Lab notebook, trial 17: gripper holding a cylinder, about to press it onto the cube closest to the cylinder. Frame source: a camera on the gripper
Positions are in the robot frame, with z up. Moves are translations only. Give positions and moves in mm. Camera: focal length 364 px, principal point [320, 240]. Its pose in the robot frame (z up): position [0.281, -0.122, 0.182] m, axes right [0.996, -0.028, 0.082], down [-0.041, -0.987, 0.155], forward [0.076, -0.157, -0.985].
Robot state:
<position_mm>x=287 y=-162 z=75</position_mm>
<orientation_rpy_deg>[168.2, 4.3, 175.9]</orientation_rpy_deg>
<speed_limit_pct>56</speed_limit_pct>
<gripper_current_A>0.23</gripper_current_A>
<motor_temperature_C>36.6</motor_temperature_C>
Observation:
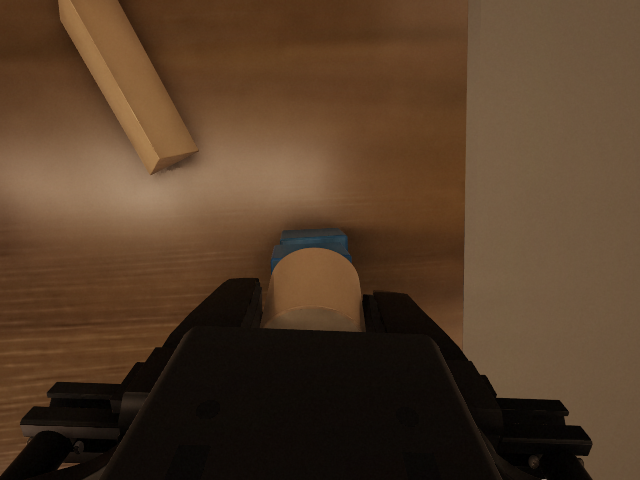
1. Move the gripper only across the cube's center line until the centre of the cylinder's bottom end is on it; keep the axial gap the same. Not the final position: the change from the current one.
x=-1 y=-6 z=0
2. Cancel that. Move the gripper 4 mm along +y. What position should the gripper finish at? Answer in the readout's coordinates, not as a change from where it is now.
x=287 y=-158 z=75
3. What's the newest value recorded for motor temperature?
36.6 C
